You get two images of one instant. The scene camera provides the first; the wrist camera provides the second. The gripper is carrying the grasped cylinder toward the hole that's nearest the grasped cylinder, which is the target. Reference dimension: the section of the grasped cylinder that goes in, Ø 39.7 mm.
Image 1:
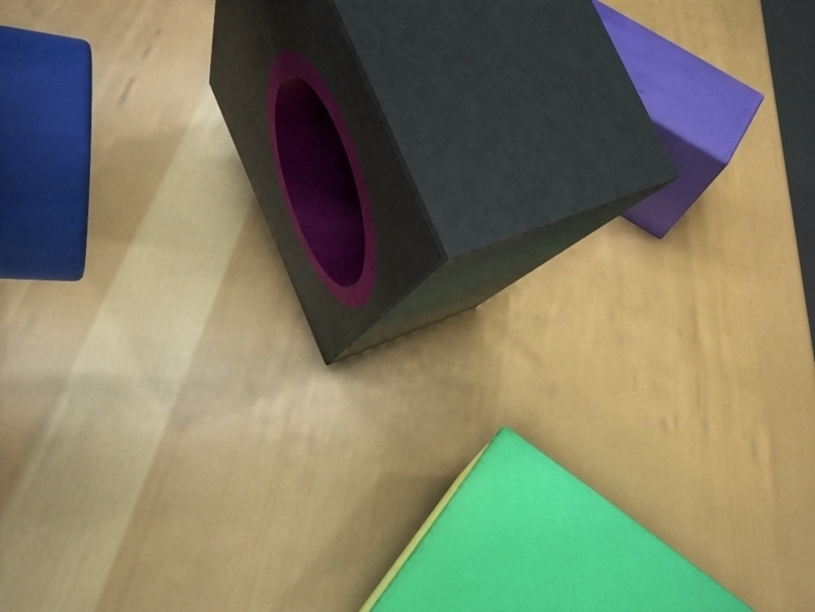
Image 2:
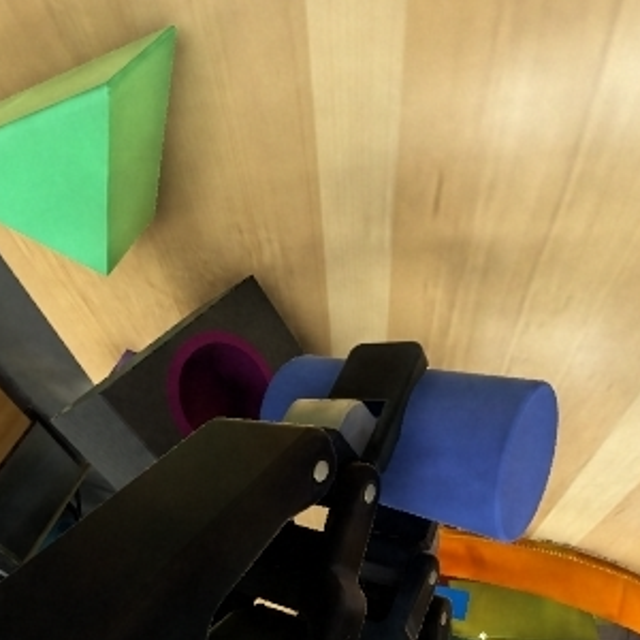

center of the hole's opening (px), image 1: (316, 186)
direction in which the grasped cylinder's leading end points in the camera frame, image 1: [0.89, 0.03, 0.45]
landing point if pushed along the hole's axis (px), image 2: (231, 434)
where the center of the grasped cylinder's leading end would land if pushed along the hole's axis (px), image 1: (303, 113)
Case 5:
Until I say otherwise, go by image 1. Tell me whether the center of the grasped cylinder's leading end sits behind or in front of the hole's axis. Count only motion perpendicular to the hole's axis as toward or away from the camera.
in front
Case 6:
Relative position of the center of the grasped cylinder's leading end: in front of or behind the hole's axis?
in front
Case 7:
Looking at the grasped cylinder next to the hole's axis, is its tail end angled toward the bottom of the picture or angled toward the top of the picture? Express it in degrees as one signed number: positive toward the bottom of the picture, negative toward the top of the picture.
-21
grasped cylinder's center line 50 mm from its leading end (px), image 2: (437, 447)
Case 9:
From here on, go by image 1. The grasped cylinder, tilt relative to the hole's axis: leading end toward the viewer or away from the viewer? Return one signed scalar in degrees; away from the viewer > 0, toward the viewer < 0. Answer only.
1
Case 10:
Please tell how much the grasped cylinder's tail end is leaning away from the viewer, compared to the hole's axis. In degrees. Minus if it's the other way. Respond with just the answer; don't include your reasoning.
-1
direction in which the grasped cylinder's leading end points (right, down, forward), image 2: [-0.77, -0.20, 0.61]
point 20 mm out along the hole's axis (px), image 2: (260, 385)
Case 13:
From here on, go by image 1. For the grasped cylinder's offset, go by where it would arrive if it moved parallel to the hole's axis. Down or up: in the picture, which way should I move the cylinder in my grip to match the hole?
down
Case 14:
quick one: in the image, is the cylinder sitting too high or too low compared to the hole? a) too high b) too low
a
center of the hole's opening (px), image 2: (228, 396)
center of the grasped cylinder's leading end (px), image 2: (301, 415)
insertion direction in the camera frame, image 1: [0.87, -0.33, 0.38]
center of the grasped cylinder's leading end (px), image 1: (87, 164)
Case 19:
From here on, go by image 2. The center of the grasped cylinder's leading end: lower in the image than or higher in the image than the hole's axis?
lower
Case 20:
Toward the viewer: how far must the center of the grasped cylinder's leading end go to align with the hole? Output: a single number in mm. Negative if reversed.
-4.5
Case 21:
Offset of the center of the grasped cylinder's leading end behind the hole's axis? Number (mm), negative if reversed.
-4.5
